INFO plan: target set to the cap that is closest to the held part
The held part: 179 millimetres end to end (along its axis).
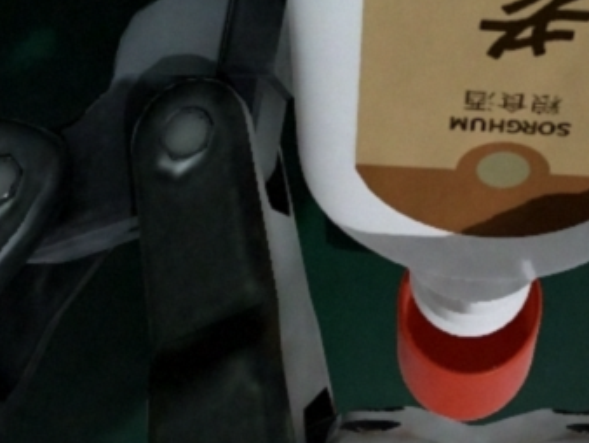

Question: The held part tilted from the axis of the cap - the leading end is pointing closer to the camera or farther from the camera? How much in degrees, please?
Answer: Farther, 2 degrees
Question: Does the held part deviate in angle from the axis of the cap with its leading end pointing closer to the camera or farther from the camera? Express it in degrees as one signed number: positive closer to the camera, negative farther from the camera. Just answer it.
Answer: -2
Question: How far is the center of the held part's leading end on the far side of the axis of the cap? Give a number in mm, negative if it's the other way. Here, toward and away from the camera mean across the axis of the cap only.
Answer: 2.4
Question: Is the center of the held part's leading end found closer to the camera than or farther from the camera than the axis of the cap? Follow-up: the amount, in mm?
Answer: Farther, 2.4 mm
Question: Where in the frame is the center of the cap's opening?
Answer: (470, 296)
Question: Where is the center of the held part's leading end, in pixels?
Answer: (470, 274)
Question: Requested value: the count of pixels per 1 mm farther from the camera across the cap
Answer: 5.2
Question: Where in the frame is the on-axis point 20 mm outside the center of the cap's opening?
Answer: (477, 236)
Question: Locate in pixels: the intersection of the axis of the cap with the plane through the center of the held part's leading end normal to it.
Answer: (471, 287)
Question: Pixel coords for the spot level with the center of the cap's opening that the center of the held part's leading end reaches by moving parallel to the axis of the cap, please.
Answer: (469, 284)
